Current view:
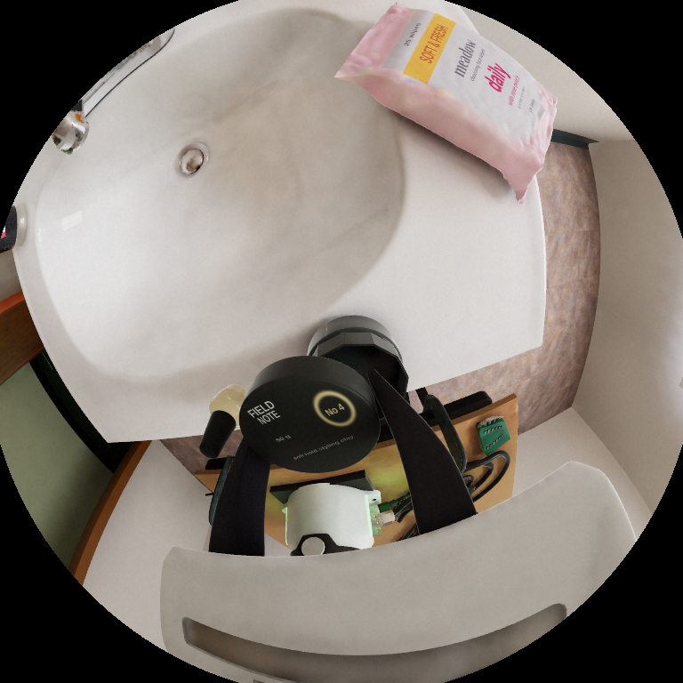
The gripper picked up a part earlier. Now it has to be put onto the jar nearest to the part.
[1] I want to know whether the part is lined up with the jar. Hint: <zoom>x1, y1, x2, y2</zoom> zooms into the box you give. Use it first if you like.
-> <zoom>190, 240, 530, 580</zoom>
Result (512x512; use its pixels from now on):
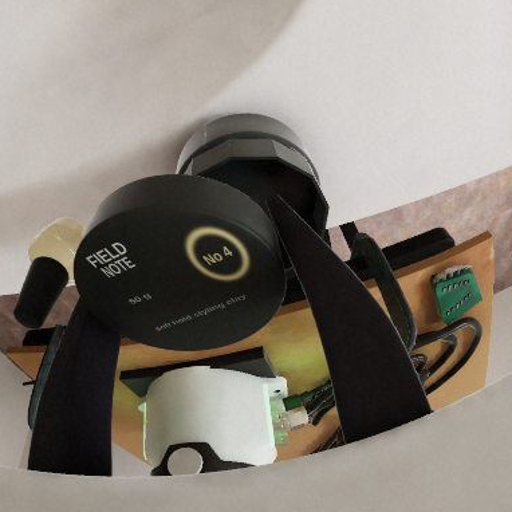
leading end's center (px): x=181, y=256
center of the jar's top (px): x=250, y=226
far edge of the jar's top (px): x=247, y=281
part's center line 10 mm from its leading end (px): x=179, y=275
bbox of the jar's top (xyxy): [171, 156, 328, 280]
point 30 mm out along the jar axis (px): x=257, y=279
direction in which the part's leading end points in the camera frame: [-0.03, -0.45, 0.89]
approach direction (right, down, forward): [-0.03, -0.45, 0.89]
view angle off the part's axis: 43°
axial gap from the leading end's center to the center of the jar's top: 16.5 mm
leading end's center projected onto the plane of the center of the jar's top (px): x=184, y=229
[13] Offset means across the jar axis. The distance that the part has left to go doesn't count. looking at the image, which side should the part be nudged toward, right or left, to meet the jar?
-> right
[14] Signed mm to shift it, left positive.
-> -27.1 mm
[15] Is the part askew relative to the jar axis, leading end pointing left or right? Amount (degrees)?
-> 0°
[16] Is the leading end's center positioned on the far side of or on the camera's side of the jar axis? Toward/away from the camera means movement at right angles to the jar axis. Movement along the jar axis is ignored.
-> far side
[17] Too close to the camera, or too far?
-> Too far.
